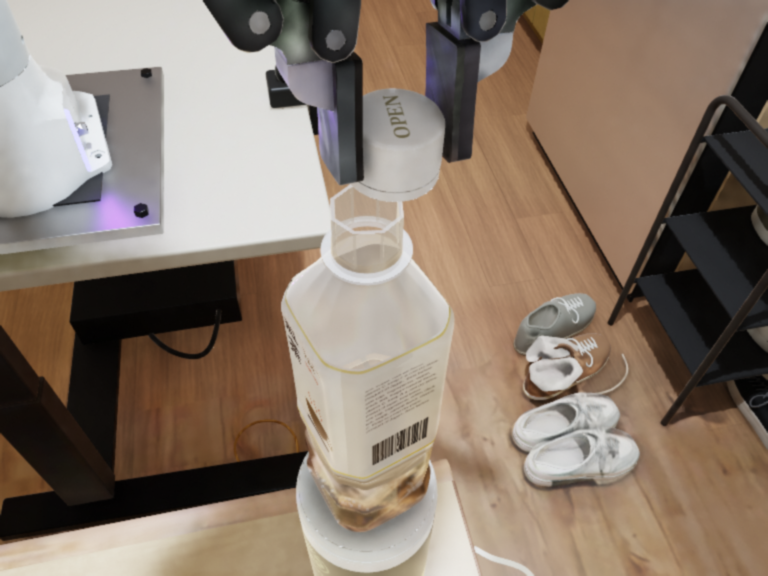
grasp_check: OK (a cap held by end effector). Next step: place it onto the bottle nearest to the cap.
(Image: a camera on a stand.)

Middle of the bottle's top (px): (366, 207)
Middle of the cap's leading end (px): (391, 168)
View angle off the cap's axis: 48°
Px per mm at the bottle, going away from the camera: 2.1
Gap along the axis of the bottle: 1.1 cm
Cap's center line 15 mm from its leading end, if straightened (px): (392, 130)
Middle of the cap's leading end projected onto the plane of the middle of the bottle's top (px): (390, 195)

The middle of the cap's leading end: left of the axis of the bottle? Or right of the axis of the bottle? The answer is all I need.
Right

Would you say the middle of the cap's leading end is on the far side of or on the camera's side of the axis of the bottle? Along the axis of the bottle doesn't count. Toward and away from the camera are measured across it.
Far side

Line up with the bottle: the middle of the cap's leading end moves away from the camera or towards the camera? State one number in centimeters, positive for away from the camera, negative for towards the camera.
-0.6

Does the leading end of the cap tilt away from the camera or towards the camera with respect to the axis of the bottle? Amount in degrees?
3° away

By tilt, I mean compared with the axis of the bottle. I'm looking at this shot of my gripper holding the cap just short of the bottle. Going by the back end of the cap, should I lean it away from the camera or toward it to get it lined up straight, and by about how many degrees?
Away from the camera, 3°
